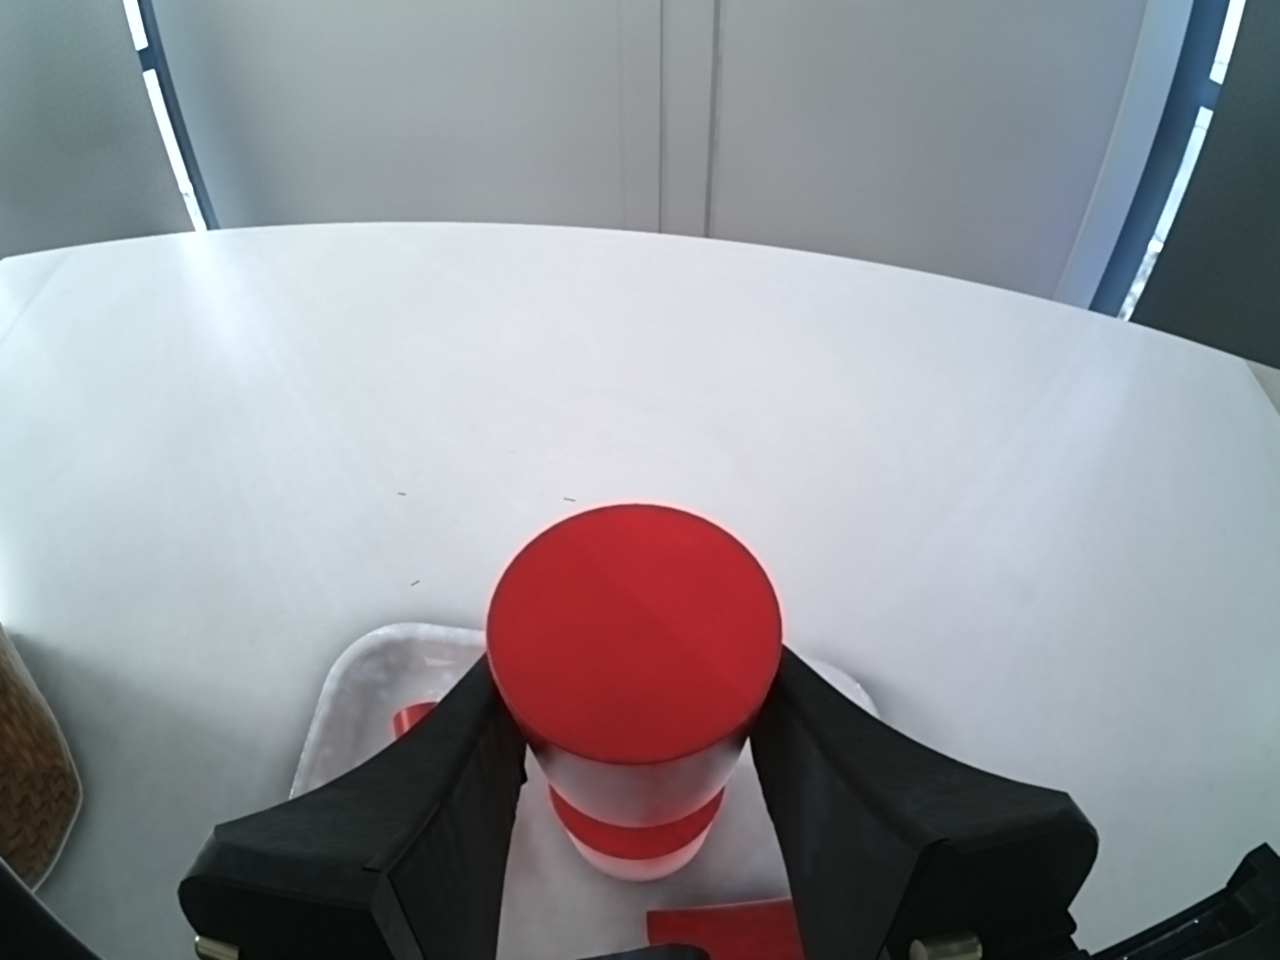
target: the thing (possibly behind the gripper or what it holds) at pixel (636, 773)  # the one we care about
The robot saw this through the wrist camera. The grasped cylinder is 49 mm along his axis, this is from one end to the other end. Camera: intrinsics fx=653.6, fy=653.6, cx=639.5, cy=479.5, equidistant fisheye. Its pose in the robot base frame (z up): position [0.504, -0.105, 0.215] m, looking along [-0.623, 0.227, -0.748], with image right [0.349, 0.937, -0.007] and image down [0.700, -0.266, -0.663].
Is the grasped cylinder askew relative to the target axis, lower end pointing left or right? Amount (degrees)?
0°

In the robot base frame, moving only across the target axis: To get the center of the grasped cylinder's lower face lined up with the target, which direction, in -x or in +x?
+x

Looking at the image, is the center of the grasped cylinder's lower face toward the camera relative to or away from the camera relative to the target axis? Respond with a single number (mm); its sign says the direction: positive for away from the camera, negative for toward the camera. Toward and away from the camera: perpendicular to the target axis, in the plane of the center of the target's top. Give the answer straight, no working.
2.6

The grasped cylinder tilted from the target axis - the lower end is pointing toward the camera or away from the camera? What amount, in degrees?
Away, 1°

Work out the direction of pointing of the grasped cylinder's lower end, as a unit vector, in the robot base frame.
[-0.01, 0.01, -1.00]
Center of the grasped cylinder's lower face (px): [637, 726]
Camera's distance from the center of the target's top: 16.9 cm
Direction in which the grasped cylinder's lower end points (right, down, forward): [0.01, 0.65, 0.76]
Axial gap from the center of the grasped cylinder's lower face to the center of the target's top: 28.3 mm
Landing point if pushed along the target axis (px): [638, 763]
